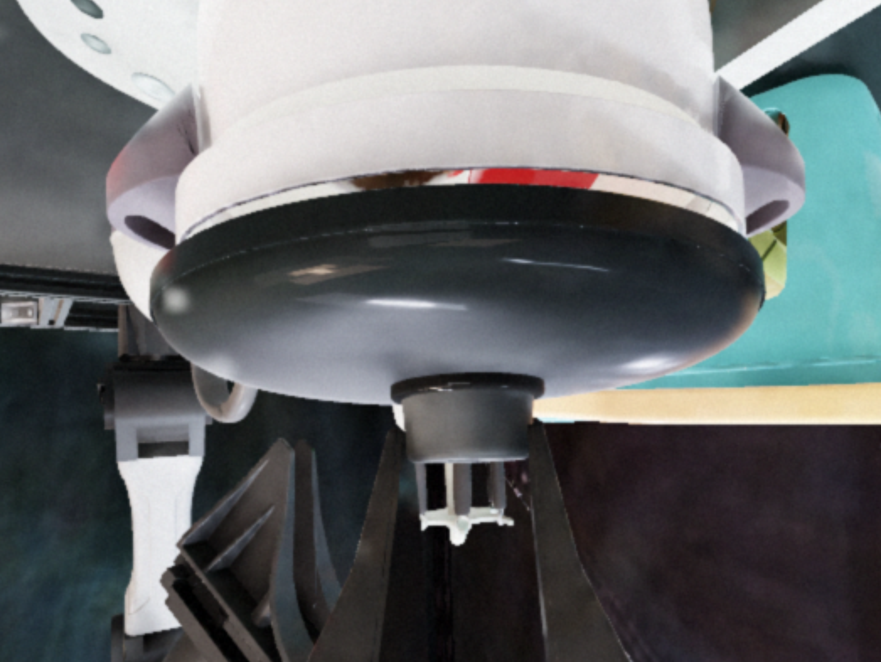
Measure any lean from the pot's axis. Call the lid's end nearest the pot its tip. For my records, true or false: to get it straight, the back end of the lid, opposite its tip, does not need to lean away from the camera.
False
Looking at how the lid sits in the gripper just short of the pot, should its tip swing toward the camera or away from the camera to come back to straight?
Its tip should swing 7° toward the camera.
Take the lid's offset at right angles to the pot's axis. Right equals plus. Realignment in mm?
1 mm
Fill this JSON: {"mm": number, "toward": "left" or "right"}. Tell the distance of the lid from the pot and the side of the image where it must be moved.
{"mm": 1, "toward": "right"}
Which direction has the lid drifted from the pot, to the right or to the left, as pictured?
It has drifted to the left.
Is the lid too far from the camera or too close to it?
Too close to the camera, by 6 mm.
